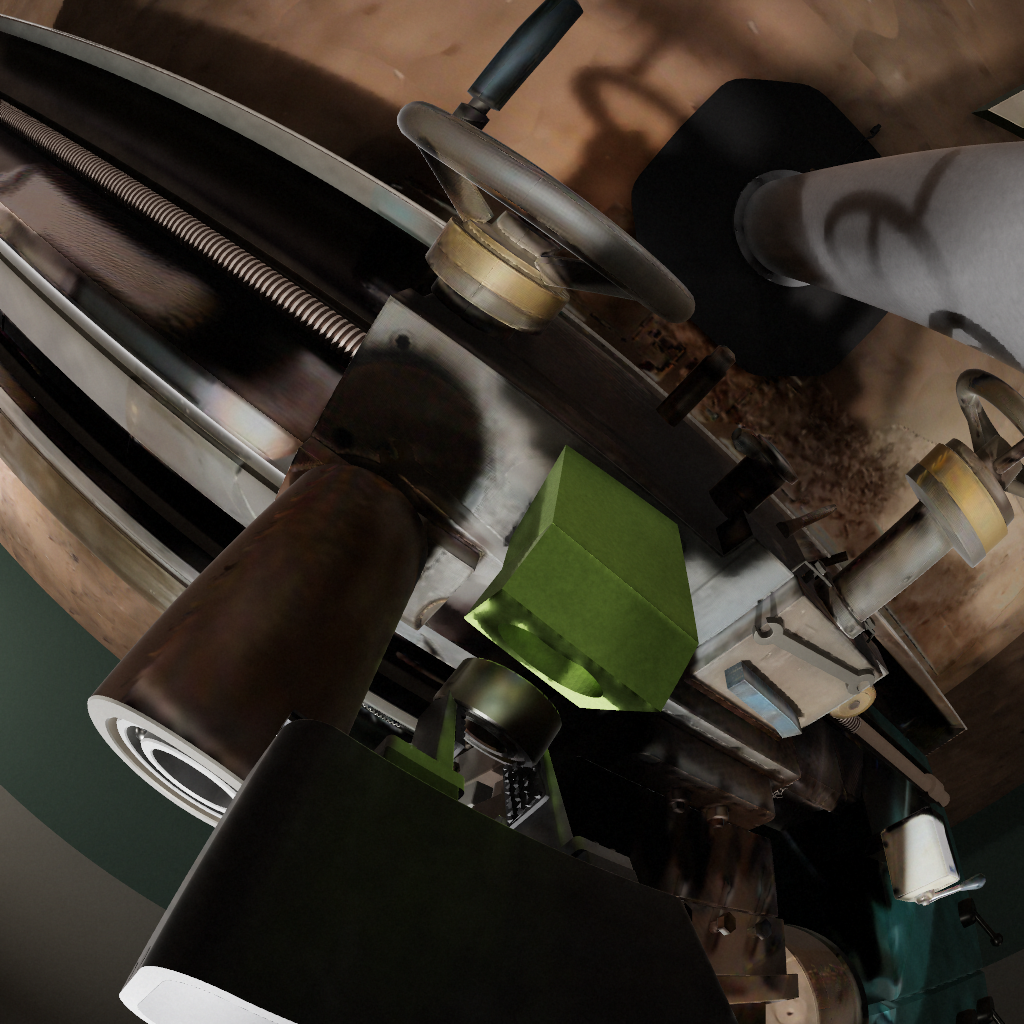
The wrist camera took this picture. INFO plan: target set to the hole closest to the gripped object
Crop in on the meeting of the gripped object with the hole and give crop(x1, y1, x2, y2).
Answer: crop(440, 570, 650, 780)
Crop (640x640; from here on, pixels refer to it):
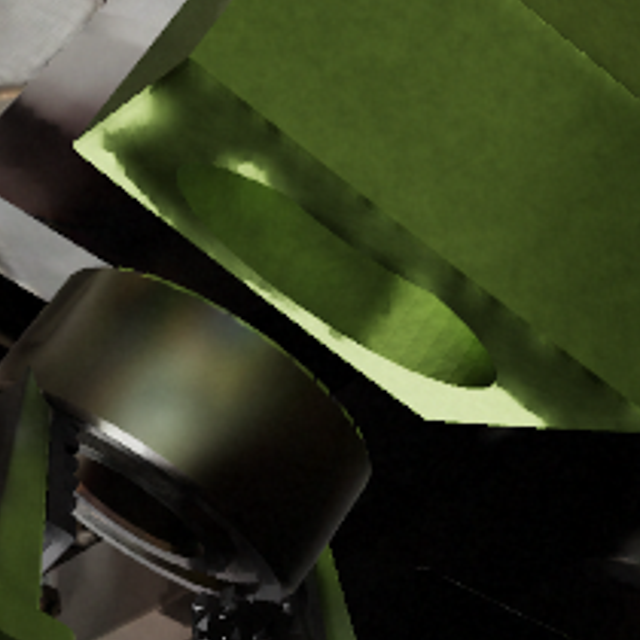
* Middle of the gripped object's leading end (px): (216, 381)
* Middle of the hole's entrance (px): (332, 281)
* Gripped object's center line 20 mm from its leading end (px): (135, 494)
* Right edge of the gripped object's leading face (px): (366, 481)
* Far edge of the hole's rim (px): (308, 312)
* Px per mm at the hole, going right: 6.9
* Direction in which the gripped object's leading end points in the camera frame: [0.54, -0.60, 0.59]
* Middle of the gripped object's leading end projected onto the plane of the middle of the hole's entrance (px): (306, 256)
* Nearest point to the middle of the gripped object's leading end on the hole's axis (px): (244, 405)
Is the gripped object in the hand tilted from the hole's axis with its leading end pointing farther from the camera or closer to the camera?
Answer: Farther
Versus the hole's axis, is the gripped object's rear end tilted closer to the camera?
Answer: Yes
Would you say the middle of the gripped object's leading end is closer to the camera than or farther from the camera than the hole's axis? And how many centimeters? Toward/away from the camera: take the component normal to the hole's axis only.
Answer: Closer, 0.4 cm
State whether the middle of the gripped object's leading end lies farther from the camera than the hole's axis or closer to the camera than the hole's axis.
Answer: Closer
